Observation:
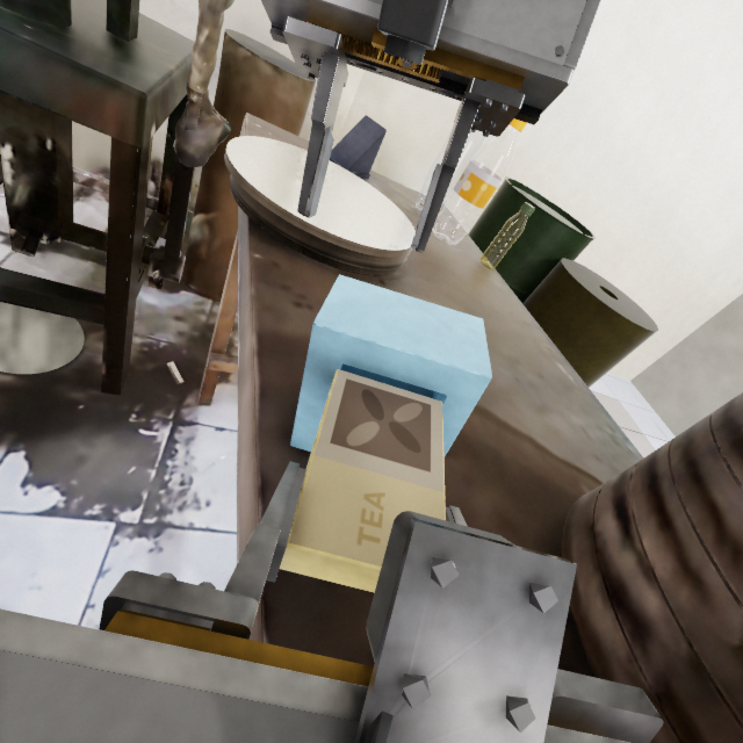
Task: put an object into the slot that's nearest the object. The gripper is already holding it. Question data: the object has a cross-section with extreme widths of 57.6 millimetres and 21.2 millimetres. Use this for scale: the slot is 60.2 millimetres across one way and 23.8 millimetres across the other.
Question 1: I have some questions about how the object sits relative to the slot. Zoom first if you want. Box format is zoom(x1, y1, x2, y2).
zoom(240, 270, 600, 630)
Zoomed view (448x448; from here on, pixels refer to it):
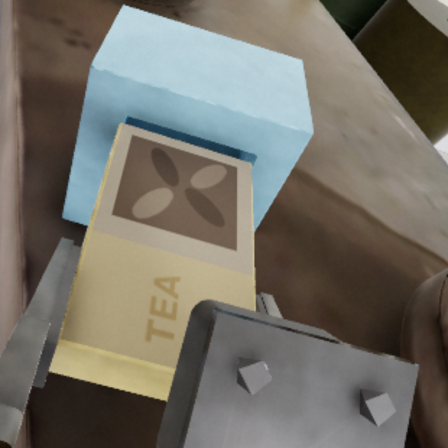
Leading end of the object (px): (179, 158)
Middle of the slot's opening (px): (184, 155)
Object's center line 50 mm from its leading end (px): (165, 260)
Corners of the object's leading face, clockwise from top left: (120, 120), (252, 162), (233, 193), (109, 155)
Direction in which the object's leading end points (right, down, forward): [0.12, -0.65, 0.75]
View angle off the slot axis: 41.0°
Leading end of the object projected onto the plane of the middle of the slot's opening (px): (181, 147)
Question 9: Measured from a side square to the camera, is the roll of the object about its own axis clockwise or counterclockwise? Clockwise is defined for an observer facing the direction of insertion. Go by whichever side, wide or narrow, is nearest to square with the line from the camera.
Clockwise
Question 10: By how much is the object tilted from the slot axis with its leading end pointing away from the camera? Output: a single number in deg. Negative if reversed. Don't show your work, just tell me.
-3.1
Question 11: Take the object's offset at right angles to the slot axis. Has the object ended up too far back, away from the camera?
No
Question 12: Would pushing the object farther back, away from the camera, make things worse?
No
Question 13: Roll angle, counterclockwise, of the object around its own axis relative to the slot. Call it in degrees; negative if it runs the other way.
-3.0
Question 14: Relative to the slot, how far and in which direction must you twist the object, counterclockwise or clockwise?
Twist it 3.0° counterclockwise.
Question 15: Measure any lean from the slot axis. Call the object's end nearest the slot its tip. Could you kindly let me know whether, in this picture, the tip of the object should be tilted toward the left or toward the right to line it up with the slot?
The tip should be tilted toward the right.
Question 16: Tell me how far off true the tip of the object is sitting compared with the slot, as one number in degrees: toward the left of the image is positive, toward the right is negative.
2.0°
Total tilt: 3.7°
